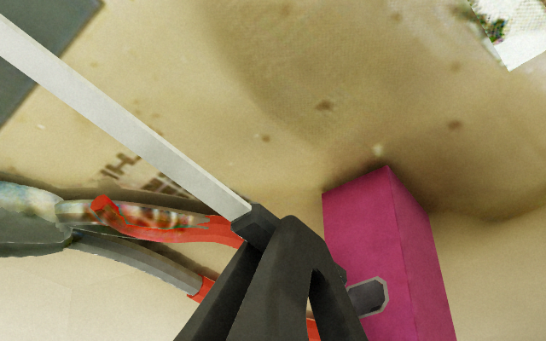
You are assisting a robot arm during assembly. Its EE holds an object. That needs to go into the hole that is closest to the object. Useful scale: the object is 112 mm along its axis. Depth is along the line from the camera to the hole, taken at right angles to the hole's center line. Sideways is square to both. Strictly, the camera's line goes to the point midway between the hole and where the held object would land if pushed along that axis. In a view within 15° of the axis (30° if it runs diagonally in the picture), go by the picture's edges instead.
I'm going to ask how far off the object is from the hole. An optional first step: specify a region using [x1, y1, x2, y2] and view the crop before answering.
[300, 221, 420, 341]
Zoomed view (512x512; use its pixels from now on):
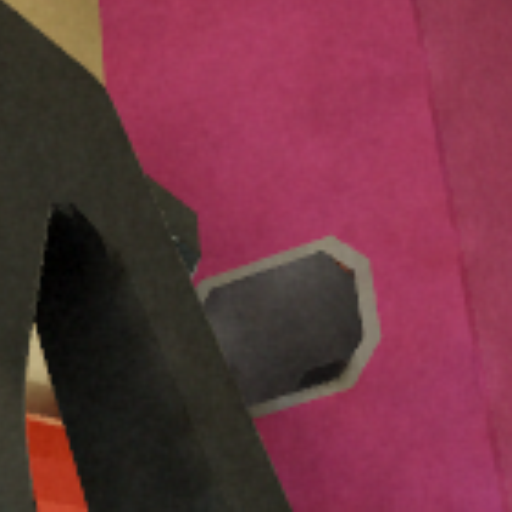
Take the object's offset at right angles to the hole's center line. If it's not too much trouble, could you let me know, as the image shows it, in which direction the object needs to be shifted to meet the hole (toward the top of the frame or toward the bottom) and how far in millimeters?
Toward the top of the frame, 2 mm
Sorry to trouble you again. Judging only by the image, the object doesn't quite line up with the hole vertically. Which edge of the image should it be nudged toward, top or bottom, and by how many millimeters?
Top, 2 mm
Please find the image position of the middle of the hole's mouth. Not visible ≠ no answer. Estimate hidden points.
[273, 332]
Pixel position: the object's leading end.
[152, 271]
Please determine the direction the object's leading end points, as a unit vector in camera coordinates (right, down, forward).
[0.65, 0.54, 0.54]
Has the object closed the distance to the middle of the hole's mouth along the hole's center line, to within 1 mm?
No
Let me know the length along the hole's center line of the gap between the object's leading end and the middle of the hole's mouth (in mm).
13 mm
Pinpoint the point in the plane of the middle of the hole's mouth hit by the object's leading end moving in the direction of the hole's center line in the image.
[255, 358]
